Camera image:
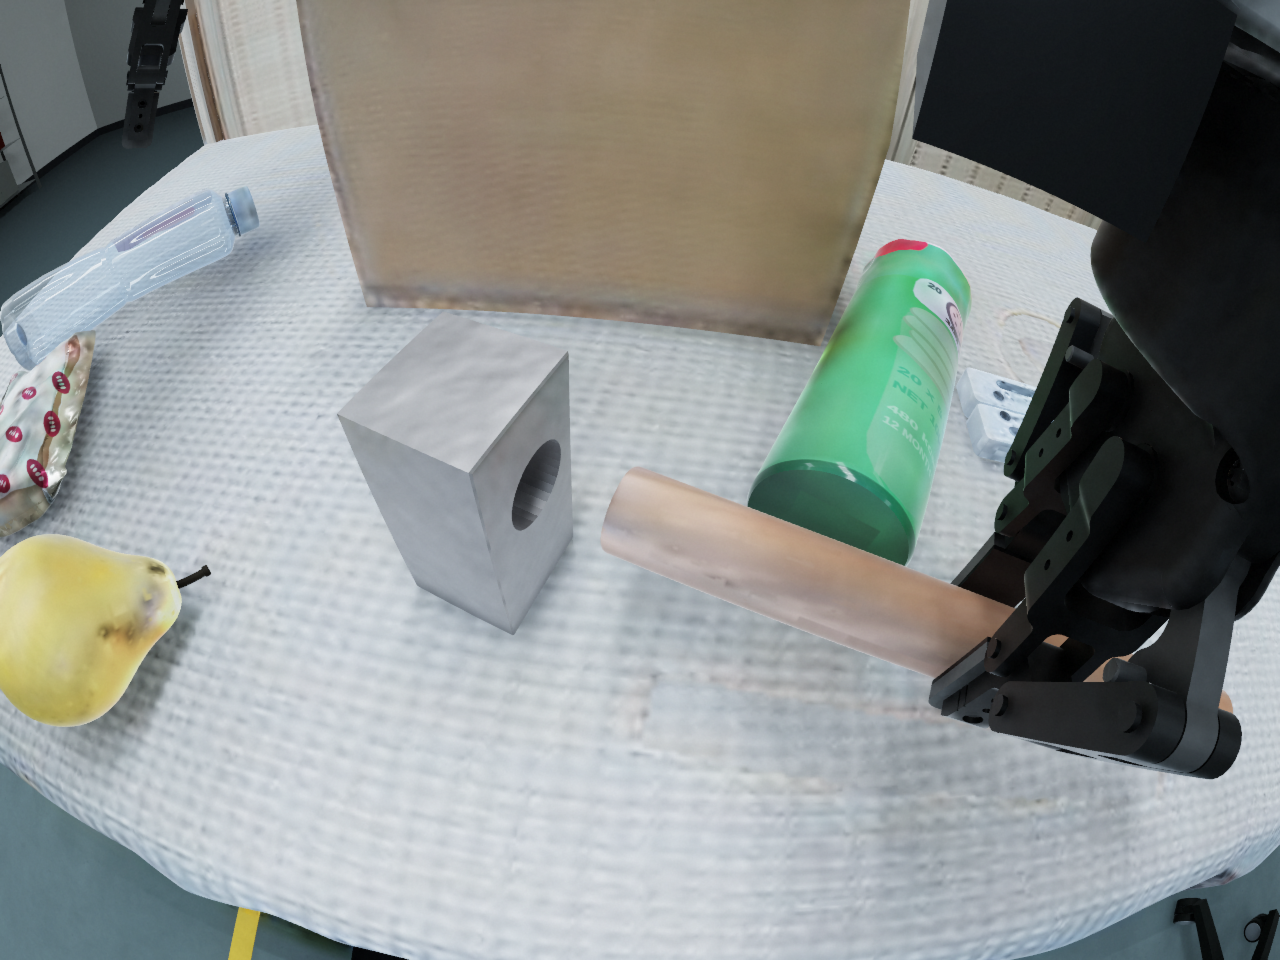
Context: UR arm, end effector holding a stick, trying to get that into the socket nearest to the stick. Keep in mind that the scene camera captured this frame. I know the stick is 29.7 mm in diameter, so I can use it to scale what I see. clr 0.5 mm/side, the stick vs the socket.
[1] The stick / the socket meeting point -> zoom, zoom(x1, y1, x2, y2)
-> zoom(320, 200, 910, 790)
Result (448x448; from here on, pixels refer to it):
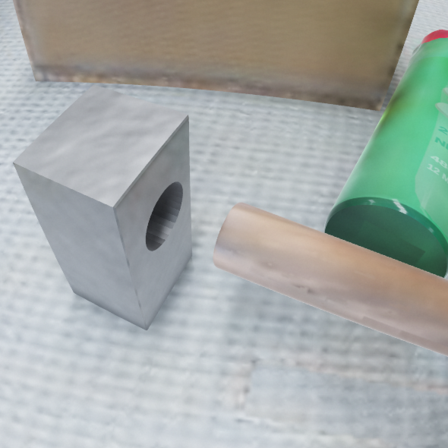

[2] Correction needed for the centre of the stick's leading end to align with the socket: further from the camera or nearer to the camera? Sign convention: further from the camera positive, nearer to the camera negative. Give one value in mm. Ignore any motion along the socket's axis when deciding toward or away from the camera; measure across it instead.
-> -11.5

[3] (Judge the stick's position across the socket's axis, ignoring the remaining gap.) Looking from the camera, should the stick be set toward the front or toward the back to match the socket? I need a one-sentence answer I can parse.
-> It should be set toward the front.

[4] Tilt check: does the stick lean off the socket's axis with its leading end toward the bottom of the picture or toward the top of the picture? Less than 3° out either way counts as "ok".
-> ok
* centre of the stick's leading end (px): (226, 233)
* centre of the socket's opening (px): (165, 216)
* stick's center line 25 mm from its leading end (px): (281, 255)
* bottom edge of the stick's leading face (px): (213, 266)
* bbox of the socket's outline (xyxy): [145, 181, 182, 251]
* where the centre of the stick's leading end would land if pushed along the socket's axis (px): (176, 213)
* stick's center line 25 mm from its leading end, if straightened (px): (281, 255)
